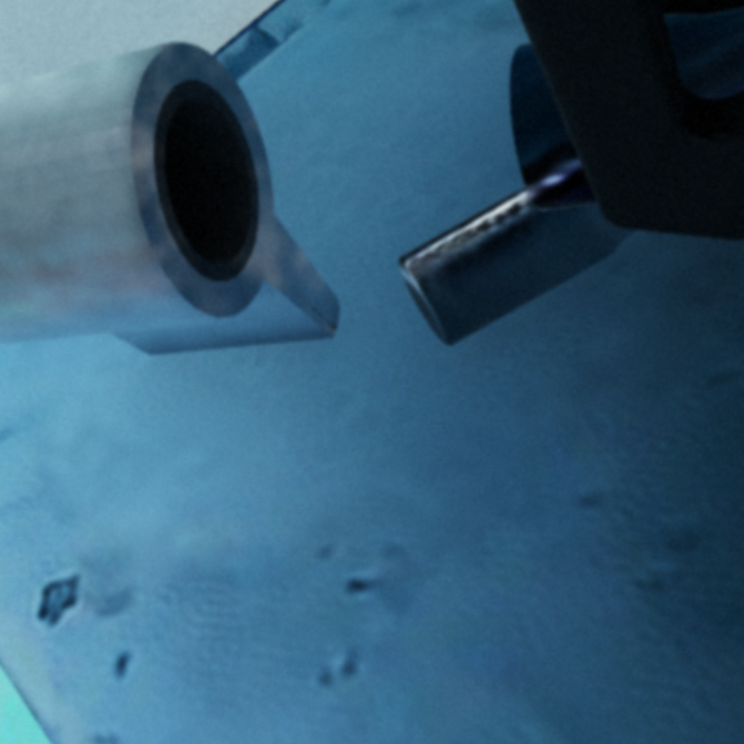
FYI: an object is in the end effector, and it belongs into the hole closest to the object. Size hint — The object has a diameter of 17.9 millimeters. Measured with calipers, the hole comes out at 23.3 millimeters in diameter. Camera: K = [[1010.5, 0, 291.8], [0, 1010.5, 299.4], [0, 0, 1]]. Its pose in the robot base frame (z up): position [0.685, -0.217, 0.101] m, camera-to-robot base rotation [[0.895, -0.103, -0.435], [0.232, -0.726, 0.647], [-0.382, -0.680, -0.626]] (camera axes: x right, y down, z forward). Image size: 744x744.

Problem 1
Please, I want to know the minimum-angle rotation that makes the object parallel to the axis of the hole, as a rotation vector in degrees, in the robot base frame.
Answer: [0, 0, 1]
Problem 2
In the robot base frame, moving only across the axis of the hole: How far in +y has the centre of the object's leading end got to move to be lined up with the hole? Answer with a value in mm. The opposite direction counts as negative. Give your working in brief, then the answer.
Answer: Move down in the image ≈ -0.6 mm, along [0.00, -0.59, -0.81]
Move away from the camera ≈ 13.0 mm, along [0.00, 0.81, -0.59]
y: -0.6 × -0.59 + 13.0 × 0.81 = 10.9 mm
Answer: 10.9
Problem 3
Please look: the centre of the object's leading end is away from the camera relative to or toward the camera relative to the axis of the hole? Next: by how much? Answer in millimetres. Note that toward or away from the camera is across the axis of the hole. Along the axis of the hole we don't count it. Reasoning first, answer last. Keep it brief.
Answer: Leading end at (531, 128), hole at (210, 181)
Gap along the axis ≈ 47.6 mm
Pushed straight in, it lands at (162, 194)
Its miss has a component of 49.6 px toward the camera
Scale that way ≈ 3.8 px/mm
Offset = 49.6 / 3.8 = 13.1 mm
Answer: Toward, 13.1 mm
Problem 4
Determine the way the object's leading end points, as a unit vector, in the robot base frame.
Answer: [-1.00, 0.02, -0.01]
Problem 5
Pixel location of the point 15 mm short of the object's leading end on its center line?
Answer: (677, 103)
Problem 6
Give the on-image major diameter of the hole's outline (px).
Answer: 168 px
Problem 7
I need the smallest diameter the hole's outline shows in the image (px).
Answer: 82 px
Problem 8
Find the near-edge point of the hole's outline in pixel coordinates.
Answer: (167, 188)
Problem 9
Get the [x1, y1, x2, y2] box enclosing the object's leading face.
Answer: [508, 45, 551, 210]
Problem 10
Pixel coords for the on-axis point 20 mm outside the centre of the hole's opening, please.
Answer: (341, 157)
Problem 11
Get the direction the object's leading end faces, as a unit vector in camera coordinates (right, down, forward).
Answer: [-0.89, 0.09, 0.45]
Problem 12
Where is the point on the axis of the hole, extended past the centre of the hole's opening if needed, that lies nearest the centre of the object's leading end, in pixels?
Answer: (552, 120)
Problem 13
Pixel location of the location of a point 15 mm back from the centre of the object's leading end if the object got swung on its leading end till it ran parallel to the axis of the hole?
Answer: (677, 103)
